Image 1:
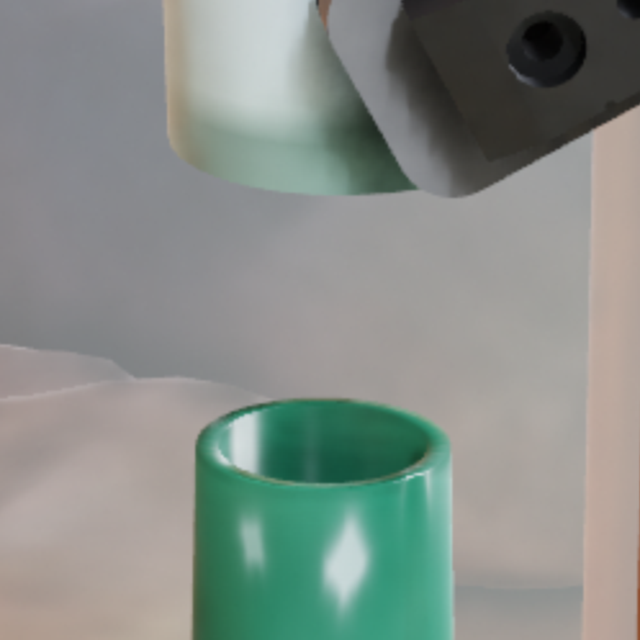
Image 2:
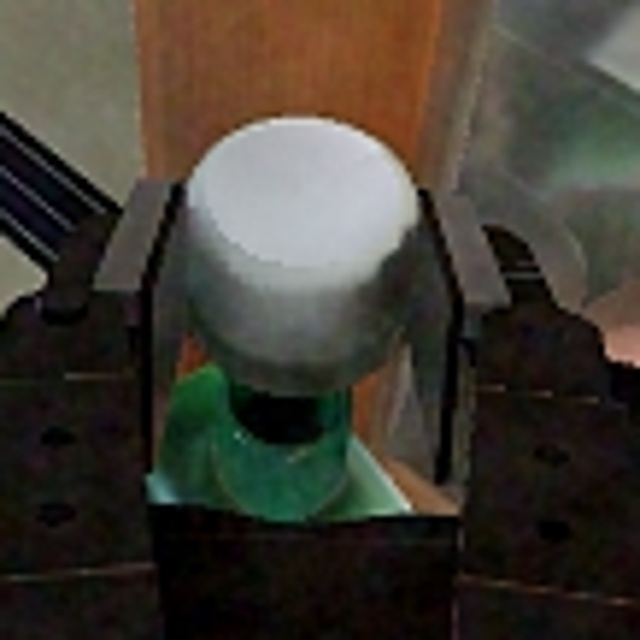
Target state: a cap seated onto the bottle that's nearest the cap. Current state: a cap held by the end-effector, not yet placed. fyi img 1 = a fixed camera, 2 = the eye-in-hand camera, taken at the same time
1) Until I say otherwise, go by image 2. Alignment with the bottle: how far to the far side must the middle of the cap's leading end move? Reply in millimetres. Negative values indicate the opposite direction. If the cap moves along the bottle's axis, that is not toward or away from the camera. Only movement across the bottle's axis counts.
2
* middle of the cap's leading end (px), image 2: (296, 304)
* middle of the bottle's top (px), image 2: (286, 395)
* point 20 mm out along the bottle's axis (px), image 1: (324, 225)

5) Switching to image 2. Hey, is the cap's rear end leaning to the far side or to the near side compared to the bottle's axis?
far side

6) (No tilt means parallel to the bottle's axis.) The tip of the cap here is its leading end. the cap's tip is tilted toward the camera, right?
yes
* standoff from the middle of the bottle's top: 28 mm
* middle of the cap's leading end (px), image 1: (351, 129)
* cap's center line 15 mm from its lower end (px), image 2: (300, 235)
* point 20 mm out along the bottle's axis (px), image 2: (292, 324)
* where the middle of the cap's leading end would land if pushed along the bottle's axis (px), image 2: (287, 408)
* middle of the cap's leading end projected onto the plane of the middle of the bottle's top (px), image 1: (349, 441)
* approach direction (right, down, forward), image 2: [-0.05, 0.67, 0.74]
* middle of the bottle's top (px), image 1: (323, 444)
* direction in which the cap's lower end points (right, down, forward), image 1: [0.02, 0.91, 0.41]
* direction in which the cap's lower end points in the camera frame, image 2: [-0.03, 0.69, 0.72]

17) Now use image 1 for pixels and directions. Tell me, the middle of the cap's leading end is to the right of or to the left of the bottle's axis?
right
